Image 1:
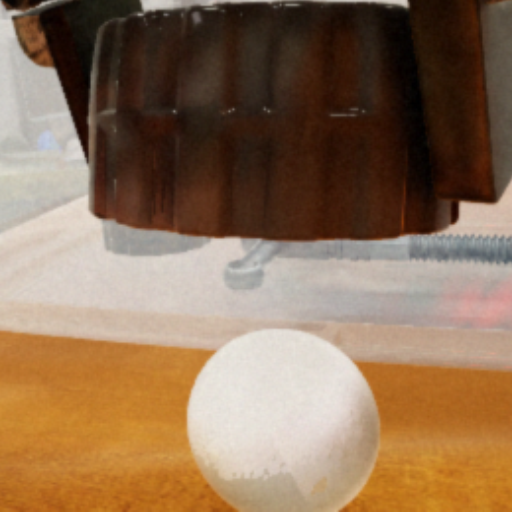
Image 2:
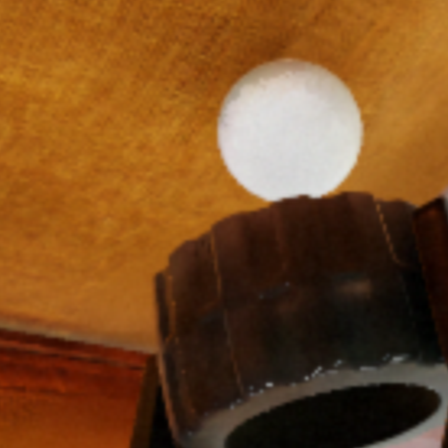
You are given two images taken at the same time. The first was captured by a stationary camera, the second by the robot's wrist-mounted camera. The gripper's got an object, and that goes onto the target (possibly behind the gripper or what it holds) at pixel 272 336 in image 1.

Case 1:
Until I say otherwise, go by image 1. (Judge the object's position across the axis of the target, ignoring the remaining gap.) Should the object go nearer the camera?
No

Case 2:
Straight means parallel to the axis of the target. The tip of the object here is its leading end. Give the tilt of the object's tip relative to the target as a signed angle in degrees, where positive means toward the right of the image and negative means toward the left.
-7.3°

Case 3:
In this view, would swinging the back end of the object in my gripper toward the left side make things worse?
No

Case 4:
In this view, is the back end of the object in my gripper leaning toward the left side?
No

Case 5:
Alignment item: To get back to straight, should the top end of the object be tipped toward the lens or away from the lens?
The top end should be tipped 3.6° toward the lens.
